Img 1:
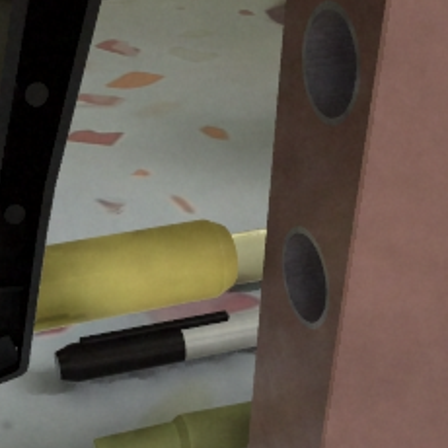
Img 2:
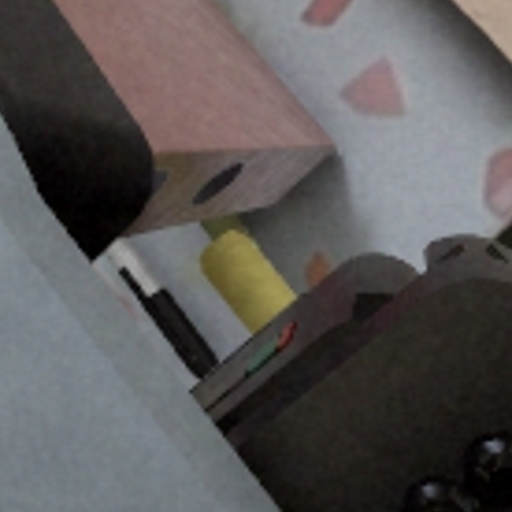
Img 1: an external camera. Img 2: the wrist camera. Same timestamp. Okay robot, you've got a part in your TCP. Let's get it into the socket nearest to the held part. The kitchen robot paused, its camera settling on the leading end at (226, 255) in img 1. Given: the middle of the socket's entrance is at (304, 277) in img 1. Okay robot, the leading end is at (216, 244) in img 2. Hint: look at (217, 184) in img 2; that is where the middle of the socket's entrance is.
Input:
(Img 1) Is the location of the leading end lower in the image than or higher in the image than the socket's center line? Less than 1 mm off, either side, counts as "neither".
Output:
Higher
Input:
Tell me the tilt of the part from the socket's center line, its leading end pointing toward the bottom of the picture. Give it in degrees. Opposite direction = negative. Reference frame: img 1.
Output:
-0.3
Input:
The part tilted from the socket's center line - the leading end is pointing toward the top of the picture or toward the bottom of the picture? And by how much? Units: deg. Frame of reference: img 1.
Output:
Up, 0.3°
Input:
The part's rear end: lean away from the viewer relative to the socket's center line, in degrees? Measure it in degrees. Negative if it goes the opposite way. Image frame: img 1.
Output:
-1.3
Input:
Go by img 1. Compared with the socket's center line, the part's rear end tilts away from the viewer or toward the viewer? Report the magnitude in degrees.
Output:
Toward, 1.3°
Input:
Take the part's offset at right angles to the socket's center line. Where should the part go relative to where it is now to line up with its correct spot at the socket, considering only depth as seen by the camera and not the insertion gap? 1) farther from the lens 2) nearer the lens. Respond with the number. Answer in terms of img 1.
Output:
2
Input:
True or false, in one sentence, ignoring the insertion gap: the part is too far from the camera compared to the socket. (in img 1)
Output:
True, it is too far from the camera.
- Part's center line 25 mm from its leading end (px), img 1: (76, 282)
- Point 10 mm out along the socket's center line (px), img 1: (245, 288)
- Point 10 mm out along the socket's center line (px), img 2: (245, 219)
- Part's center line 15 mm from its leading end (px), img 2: (258, 296)
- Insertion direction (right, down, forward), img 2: [-0.61, -0.77, 0.20]
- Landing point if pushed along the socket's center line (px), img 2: (189, 210)
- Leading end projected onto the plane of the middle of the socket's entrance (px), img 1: (281, 245)
